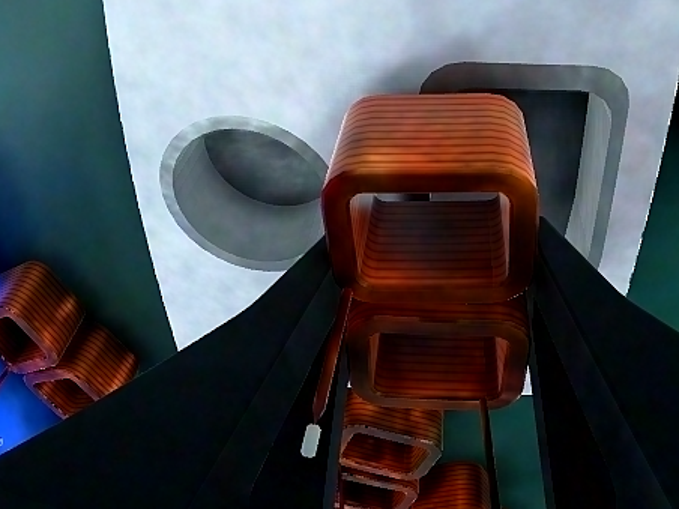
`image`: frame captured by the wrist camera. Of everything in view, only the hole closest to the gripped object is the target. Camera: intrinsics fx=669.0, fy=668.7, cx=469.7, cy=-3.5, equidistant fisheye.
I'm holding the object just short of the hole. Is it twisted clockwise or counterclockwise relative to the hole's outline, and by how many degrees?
Counterclockwise, 3.4 degrees.
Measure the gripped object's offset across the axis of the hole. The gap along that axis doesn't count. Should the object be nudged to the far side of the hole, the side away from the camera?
Yes
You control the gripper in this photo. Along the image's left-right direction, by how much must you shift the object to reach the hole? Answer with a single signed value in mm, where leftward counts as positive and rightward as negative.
-13.9 mm
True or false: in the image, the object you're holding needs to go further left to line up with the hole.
False
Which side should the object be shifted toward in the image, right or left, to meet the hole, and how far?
Right, 13.9 mm
